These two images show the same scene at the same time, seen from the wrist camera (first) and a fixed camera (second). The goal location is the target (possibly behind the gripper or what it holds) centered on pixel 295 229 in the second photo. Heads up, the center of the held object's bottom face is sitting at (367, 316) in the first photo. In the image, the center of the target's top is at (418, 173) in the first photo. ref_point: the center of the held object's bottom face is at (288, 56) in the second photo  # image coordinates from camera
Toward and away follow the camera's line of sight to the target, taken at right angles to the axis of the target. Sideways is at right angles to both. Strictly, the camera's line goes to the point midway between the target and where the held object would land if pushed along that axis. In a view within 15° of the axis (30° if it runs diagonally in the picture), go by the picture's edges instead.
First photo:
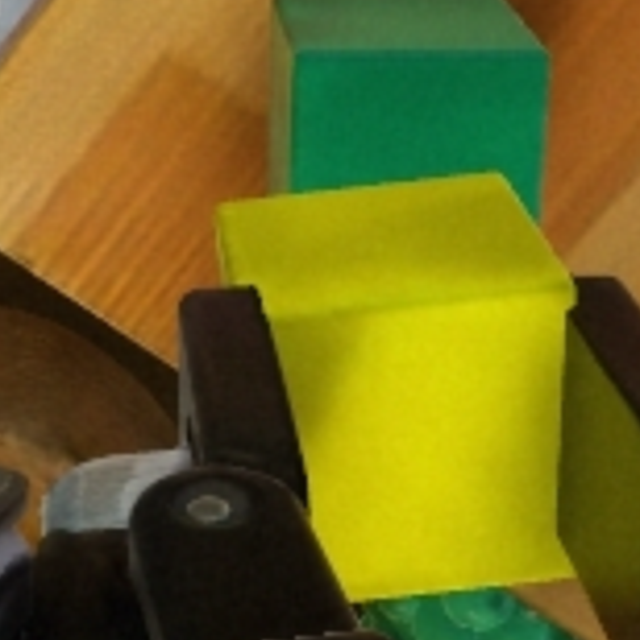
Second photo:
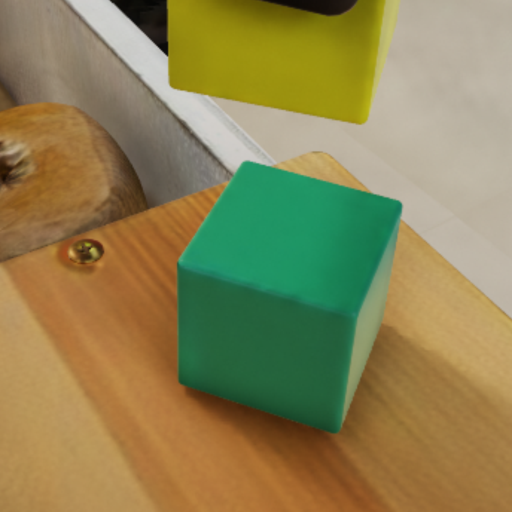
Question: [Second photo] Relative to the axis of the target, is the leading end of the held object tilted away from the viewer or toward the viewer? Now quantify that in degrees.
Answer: 1 deg away

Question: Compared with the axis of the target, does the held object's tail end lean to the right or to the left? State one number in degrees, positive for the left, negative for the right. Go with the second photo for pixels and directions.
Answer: 0

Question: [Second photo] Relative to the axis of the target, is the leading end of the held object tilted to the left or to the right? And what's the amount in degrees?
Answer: 0 deg

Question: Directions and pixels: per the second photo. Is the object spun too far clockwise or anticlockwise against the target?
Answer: anticlockwise

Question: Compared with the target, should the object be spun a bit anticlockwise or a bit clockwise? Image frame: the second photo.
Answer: clockwise

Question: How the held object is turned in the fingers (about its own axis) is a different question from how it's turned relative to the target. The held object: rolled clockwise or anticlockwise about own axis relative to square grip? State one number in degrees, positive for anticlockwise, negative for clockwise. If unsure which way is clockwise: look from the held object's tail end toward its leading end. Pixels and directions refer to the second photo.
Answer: 5

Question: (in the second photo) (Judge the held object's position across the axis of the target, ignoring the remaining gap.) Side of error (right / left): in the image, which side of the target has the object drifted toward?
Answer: Left

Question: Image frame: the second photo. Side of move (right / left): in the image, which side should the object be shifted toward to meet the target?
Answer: Right

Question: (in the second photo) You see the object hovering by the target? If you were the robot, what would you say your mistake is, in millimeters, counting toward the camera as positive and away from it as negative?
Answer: -11 mm

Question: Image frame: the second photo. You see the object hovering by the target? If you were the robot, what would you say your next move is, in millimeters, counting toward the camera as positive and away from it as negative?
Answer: +11 mm
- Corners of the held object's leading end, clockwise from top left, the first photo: (212, 200), (502, 167), (517, 427), (239, 458)
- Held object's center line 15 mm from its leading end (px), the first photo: (392, 381)
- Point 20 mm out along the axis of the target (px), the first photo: (450, 239)
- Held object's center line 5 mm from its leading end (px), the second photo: (290, 28)
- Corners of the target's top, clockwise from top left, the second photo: (244, 156), (404, 199), (356, 315), (175, 261)
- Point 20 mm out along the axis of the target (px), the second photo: (304, 128)
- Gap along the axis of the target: 26 mm
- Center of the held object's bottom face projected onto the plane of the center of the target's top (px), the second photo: (278, 186)
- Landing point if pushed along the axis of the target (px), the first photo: (337, 223)
